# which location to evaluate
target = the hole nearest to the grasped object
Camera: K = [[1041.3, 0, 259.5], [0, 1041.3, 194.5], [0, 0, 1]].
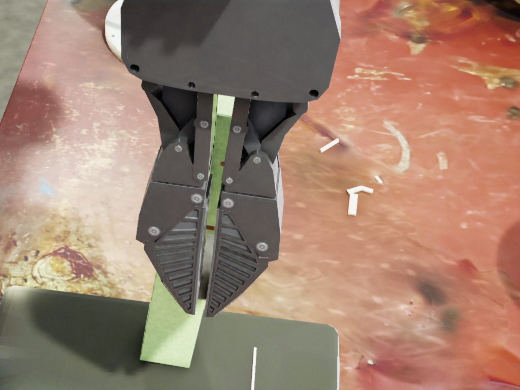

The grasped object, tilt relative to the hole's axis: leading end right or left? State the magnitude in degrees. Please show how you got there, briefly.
Leading end at [212, 234]
30 mm back along its center line: [203, 289]
If it were straight, that would be at [206, 280]
The difference has a component of 1.7 px left
At about 2.09 px/mm, that's 1.7 / 2.09 = 0.8 mm
Its tail end leans asin(0.8 / 30) = 2° that way, so its leading end points right
=> right, 2°
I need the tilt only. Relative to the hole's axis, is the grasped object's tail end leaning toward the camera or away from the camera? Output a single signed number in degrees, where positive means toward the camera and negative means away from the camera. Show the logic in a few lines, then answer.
Leading end at [212, 234]
30 mm back along its center line: [203, 289]
If it were straight, that would be at [206, 280]
The difference has a component of 11.2 px away from the camera
At about 1.37 px/mm, that's 11.2 / 1.37 = 8.2 mm
Its tail end leans asin(8.2 / 30) = 16° that way, so its leading end points toward the camera
=> -16
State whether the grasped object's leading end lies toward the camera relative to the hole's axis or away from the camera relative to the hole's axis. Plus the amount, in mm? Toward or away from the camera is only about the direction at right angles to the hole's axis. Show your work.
Leading end at [212, 234], hole at [208, 227]
Gap along the axis ≈ 4.1 mm
Pushed straight in, it lands at [213, 228]
Its miss has a component of 1.0 px away from the camera
Scale that way ≈ 1.39 px/mm
Offset = 1.0 / 1.39 = 0.7 mm
=> away, 0.7 mm
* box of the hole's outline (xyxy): [201, 224, 215, 230]
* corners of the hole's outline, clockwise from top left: [202, 224], [215, 226], [214, 230], [201, 228]
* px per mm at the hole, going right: 2.0
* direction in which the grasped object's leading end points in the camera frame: [0.11, -0.85, 0.51]
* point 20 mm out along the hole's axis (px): [204, 256]
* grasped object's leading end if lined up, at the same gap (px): [207, 233]
